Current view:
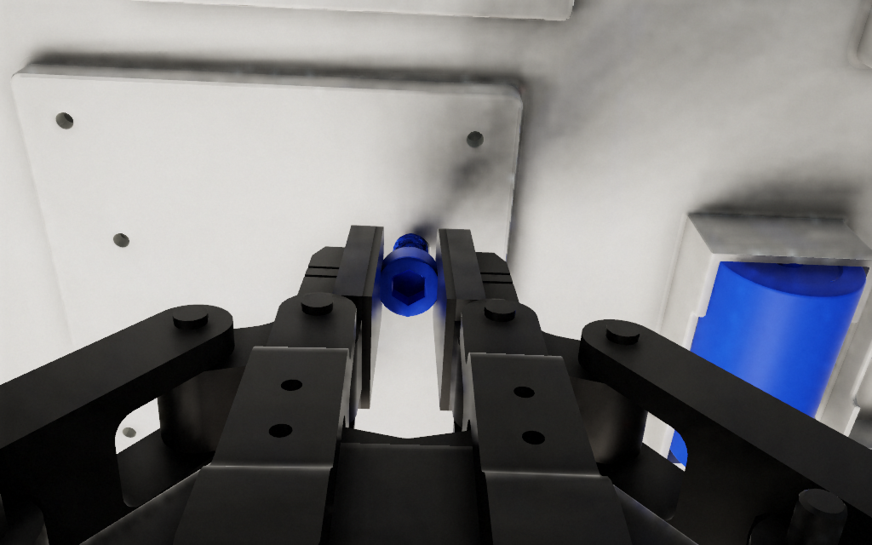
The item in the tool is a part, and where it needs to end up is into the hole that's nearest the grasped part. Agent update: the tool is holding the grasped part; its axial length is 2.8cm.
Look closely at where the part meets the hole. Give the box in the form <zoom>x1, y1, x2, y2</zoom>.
<zoom>310, 180, 500, 370</zoom>
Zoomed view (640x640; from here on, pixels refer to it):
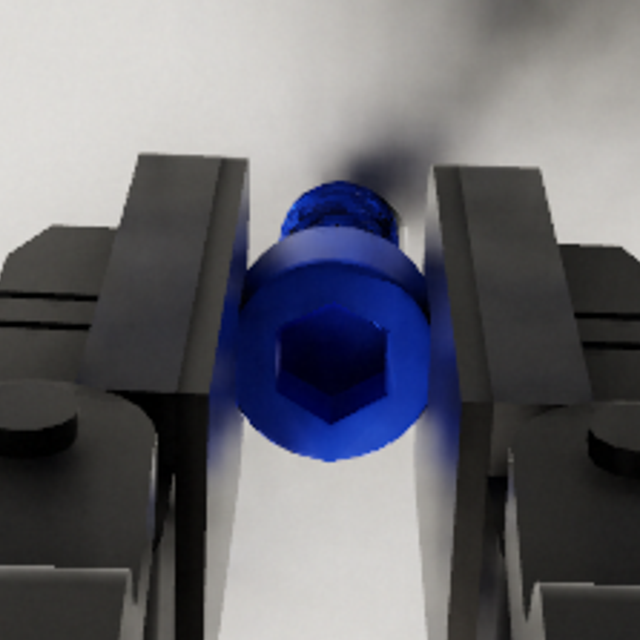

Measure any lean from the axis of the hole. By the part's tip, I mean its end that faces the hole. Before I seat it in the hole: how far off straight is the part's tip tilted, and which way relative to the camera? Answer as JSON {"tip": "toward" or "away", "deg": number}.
{"tip": "away", "deg": 13}

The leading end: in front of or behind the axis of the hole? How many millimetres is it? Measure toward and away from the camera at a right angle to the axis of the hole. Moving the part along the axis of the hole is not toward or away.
2.2 mm in front

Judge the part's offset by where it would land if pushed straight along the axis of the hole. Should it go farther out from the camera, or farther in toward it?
Farther out from the camera, 2.2 mm.
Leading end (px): [339, 236]
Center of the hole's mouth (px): [344, 242]
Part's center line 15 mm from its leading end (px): [335, 298]
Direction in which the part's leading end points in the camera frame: [-0.01, -0.30, 0.95]
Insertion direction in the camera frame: [0.00, -0.51, 0.86]
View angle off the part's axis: 16 deg
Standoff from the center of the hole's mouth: 3.1 mm
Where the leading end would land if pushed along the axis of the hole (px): [340, 215]
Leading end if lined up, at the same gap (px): [342, 263]
